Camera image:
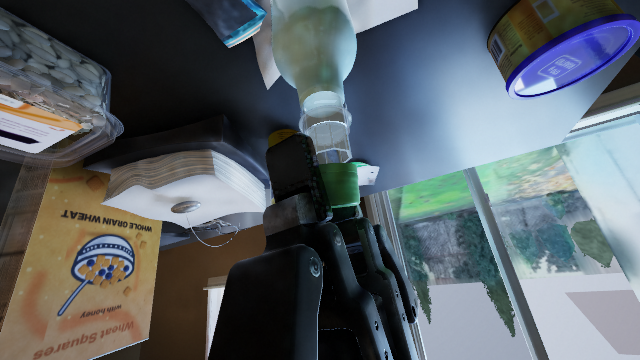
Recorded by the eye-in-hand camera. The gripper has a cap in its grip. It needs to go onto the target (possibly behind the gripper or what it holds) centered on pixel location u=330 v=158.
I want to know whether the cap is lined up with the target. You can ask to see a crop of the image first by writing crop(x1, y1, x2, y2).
crop(290, 130, 390, 230)
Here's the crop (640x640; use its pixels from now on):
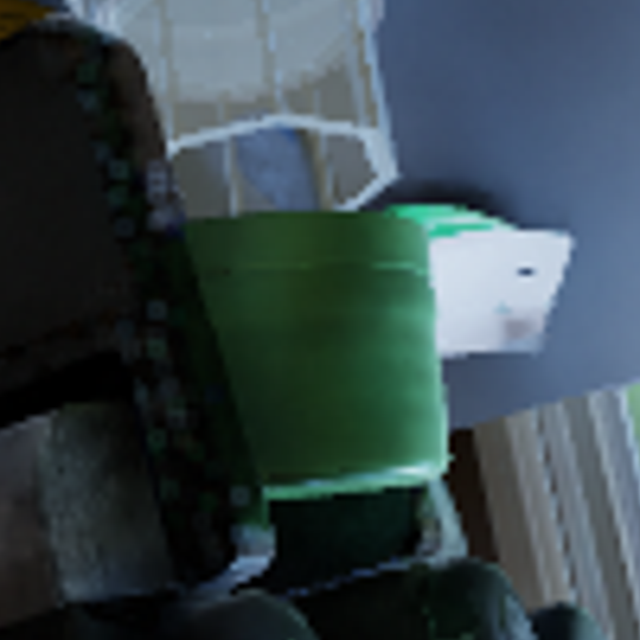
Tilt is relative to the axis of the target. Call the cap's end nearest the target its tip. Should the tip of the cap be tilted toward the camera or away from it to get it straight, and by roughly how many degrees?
Away from the camera, 12°
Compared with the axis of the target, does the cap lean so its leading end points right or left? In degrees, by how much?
2° right
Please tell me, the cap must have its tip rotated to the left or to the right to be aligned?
To the left.
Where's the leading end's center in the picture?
(245, 252)
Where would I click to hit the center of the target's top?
(259, 184)
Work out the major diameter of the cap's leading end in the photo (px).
365
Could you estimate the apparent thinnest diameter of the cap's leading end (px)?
71
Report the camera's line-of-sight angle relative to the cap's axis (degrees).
79
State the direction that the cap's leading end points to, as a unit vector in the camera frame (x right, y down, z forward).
[-0.09, -0.98, 0.15]
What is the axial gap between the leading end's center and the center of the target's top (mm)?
5.3
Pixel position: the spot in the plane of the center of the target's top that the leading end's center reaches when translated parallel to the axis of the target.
(236, 185)
